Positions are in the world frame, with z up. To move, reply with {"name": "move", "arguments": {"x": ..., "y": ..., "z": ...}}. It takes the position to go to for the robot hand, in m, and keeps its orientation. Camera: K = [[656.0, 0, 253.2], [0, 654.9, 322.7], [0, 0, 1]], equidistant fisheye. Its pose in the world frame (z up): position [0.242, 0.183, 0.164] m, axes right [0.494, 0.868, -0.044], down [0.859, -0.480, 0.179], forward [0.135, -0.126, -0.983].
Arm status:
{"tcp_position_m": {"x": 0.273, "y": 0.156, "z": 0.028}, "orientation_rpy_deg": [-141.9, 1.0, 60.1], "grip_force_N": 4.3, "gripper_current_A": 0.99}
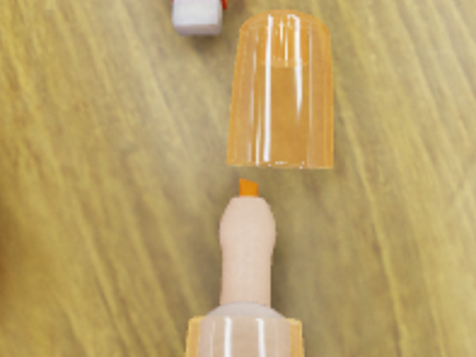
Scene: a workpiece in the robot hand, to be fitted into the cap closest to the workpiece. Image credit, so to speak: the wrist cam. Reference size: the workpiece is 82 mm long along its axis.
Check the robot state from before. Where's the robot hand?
{"x": 0.273, "y": 0.156, "z": 0.028}
